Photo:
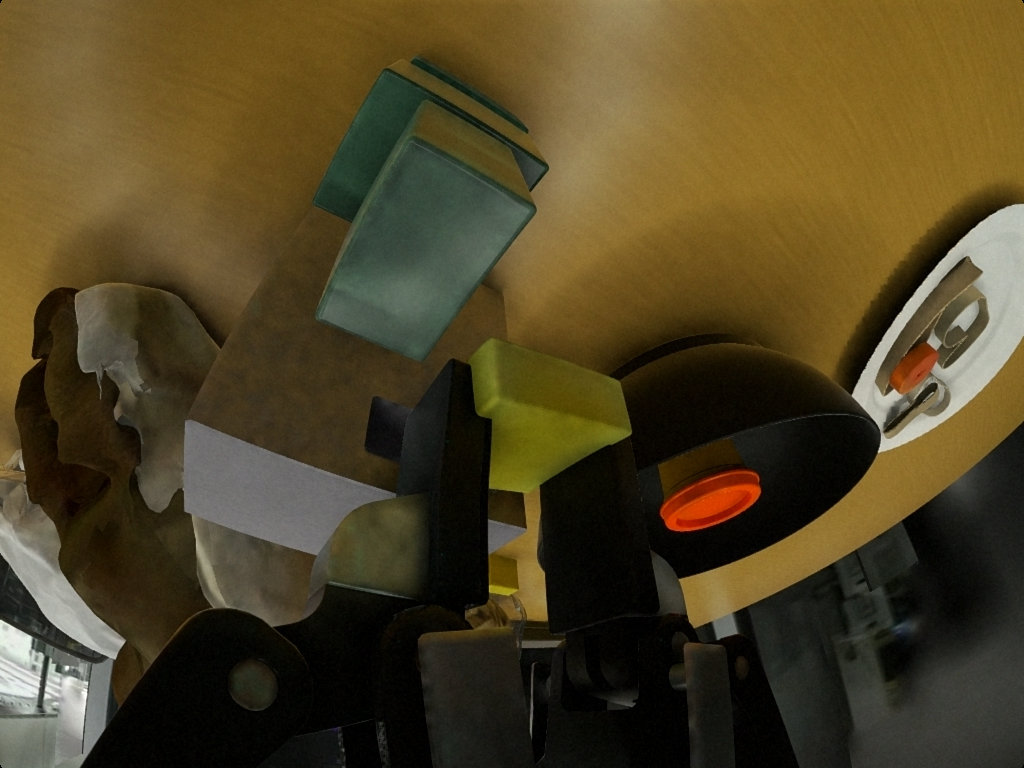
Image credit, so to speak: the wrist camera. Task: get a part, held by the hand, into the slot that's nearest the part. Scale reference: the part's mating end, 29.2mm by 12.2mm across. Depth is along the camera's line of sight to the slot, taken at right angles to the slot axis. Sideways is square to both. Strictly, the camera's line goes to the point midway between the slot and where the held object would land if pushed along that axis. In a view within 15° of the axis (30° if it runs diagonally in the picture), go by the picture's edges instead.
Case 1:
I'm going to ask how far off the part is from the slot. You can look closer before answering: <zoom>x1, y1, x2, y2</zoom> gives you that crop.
<zoom>330, 280, 670, 620</zoom>
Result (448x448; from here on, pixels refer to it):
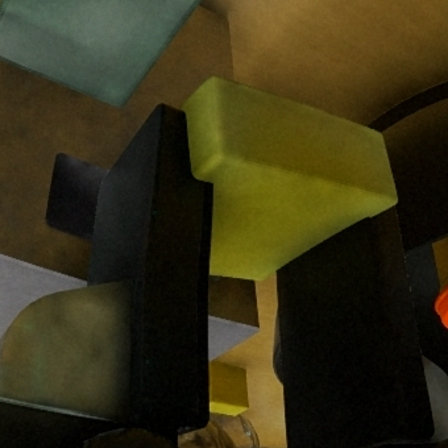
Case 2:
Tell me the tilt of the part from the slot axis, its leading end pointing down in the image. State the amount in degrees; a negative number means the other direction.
-2
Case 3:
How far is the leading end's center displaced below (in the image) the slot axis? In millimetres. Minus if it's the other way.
8.1
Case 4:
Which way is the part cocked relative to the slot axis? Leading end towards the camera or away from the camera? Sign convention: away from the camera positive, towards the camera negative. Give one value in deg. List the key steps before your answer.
If it were straight, the part would be seen about 45° from end-on
It's seen about 37° from end-on
Its back end leans 45 - 37 = 8° towards the camera, so its leading end points away from the camera
Final answer: 8
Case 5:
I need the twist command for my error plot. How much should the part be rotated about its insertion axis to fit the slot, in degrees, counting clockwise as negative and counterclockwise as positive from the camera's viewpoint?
-7°
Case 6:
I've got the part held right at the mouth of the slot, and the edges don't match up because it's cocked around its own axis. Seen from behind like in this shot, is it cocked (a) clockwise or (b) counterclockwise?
b
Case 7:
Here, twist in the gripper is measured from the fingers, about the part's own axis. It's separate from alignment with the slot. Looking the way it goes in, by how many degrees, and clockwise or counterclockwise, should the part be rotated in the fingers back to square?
It should be rotated 7° clockwise back to square.
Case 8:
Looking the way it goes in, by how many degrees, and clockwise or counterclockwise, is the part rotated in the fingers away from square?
It's rotated 7° counterclockwise away from square.
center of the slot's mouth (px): (139, 217)
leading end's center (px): (185, 240)
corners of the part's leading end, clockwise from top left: (104, 191), (253, 221), (261, 283), (103, 262)
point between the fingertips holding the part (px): (242, 183)
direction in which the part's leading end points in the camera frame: [-0.54, 0.50, 0.67]
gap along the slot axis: 4.8 mm
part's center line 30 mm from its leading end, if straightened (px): (306, 129)
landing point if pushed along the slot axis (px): (170, 254)
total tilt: 9°
